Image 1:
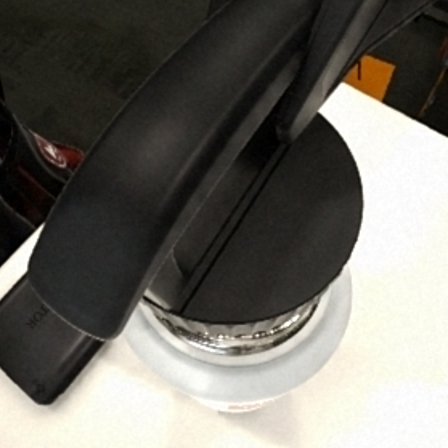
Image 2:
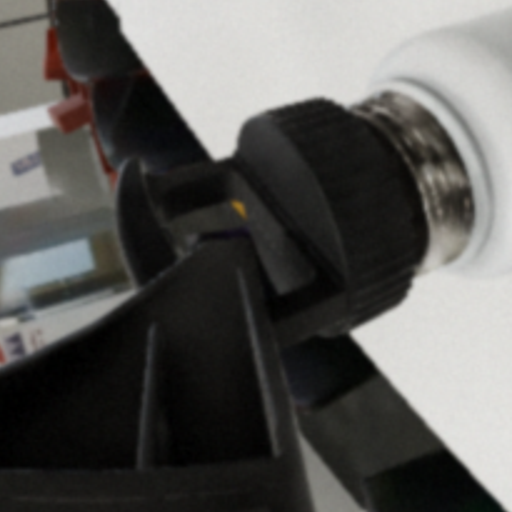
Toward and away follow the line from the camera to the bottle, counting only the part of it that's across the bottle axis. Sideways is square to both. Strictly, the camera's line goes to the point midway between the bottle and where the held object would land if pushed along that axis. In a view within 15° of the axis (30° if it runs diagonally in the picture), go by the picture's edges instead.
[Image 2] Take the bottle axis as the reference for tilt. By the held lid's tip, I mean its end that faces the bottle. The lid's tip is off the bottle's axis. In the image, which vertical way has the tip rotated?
Down

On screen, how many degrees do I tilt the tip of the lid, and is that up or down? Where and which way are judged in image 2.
2°, up

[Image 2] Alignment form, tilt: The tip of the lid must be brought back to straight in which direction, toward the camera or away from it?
The tip must be brought back 2° away from the camera.

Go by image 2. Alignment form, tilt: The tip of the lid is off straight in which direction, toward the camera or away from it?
The tip is off straight by 2° toward the camera.

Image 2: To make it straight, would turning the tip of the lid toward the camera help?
No

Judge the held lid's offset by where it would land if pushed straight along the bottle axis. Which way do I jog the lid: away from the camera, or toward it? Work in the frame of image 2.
away
